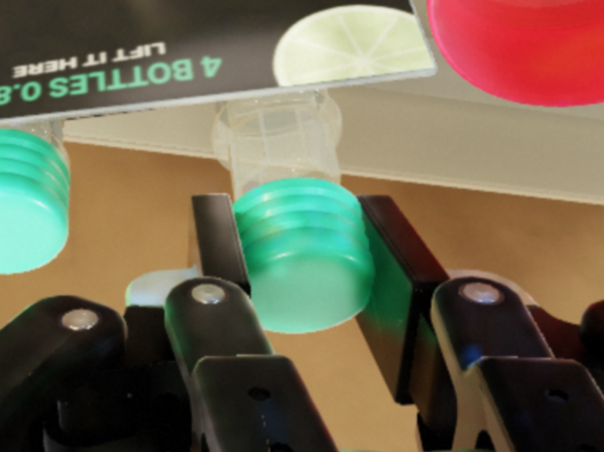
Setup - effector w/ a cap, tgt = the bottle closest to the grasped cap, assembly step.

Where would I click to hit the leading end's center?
x=291, y=221
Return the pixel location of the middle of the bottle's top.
x=287, y=194
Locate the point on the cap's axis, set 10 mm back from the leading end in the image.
x=298, y=265
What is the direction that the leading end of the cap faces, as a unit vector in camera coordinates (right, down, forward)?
[-0.01, -0.76, 0.65]
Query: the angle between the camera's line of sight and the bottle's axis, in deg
50°
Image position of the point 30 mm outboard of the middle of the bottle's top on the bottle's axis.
x=312, y=332
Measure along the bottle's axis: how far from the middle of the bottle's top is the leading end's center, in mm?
3.8 mm
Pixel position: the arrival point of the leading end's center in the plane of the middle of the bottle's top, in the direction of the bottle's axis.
x=288, y=205
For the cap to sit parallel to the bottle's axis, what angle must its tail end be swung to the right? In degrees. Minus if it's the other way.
1
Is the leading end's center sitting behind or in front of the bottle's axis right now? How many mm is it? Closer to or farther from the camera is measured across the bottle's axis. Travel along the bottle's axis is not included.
behind, 3.4 mm
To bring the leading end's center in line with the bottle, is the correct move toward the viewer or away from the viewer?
toward
